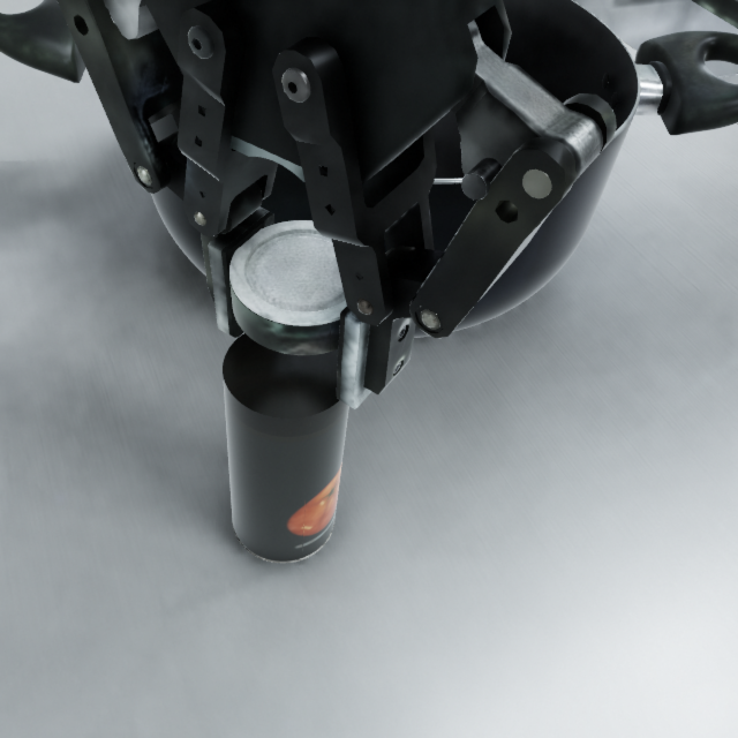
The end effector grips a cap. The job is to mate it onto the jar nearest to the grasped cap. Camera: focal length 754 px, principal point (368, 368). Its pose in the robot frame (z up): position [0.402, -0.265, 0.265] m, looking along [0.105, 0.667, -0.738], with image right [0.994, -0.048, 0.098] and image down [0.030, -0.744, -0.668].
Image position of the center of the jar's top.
(288, 367)

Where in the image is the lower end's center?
(303, 301)

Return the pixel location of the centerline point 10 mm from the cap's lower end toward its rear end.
(303, 276)

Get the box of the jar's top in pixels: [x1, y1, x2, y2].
[222, 321, 352, 418]

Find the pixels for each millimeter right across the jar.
3.3

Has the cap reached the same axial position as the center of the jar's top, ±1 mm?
No

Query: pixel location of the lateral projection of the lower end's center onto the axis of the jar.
(290, 306)

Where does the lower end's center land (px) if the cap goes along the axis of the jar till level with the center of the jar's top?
(300, 361)

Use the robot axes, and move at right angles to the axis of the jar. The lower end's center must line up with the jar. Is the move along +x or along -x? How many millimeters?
4 mm -x

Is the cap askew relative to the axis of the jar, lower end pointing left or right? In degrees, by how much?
2° right

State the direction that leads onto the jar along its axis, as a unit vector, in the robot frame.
[0.00, 0.00, -1.00]

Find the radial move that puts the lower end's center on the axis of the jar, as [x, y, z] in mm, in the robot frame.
[-3.8, -2.4, 0.0]

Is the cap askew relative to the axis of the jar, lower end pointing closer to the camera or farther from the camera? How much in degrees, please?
3° farther

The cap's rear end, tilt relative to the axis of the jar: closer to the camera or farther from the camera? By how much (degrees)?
3° closer

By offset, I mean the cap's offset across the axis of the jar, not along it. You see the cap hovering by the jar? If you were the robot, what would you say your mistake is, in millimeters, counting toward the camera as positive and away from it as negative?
-2 mm

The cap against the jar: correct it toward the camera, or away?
toward the camera

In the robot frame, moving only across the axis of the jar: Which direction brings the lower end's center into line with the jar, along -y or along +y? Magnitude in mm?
2 mm -y

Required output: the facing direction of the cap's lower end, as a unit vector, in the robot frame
[0.04, 0.06, -1.00]

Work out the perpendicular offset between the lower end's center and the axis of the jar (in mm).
4
